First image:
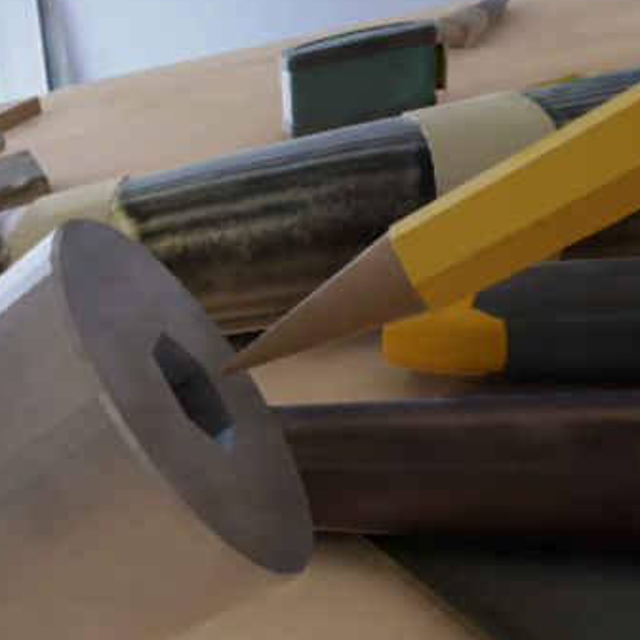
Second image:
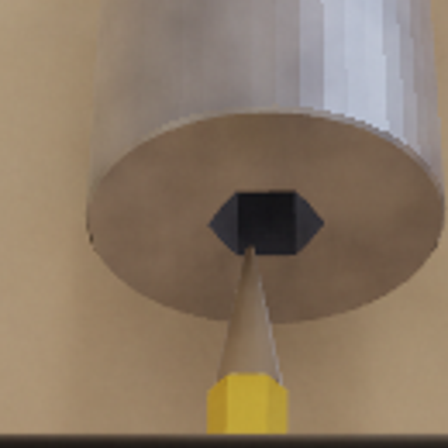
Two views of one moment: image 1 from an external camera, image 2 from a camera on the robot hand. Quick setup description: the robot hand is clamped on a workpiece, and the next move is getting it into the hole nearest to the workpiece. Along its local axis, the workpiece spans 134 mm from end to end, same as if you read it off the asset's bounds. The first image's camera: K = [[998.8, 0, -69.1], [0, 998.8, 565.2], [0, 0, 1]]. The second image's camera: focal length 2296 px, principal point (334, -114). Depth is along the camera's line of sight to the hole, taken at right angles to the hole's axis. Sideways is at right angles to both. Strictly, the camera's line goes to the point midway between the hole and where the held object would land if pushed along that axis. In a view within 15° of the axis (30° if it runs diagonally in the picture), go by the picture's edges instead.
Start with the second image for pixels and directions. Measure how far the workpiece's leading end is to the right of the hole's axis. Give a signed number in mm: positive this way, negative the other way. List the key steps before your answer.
Leading end at (250, 248), hole at (266, 224)
Gap along the axis ≈ 3.4 mm
Pushed straight in, it lands at (250, 221)
Its miss has a component of 16.2 px left
Scale that way ≈ 9.62 px/mm
Offset = 16.2 / 9.62 = 1.7 mm
Answer: -1.7
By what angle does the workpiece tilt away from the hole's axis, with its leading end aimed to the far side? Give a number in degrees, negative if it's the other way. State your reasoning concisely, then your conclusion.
If it were straight, the workpiece would be seen about 54° from end-on
It's seen about 59° from end-on
Its tail end leans 59 - 54 = 5° to the far side, so its leading end points to the near side
Answer: -5
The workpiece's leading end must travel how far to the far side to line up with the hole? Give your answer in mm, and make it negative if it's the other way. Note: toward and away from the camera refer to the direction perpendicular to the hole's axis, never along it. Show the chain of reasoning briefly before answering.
The second image: leading end at (250, 248), hole at (266, 224)
The first image: leading end at (223, 372), hole at (195, 390)
Let g be the gap along the axis, d the offset away from the second image's camera, and s the offset to the right in the second image
s ≈ -1.7 mm
In the second image it looks 2.5 mm out along the axis: 0.81 g + 0.59 d = 2.5
In the first image it looks 0.0 mm across the axis (down is positive): 0.97 d - 0.24 s = 0.0
Solving: g = 3.4 mm, d = -0.4 mm
Answer: 0.4
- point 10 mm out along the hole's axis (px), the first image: (295, 324)
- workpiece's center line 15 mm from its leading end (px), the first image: (397, 277)
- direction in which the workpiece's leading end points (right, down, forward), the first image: [-0.74, 0.38, 0.56]
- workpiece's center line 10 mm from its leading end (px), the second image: (248, 335)
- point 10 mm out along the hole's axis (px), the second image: (266, 304)
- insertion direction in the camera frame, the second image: [-0.02, -0.71, 0.70]
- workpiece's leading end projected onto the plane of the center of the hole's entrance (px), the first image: (190, 393)
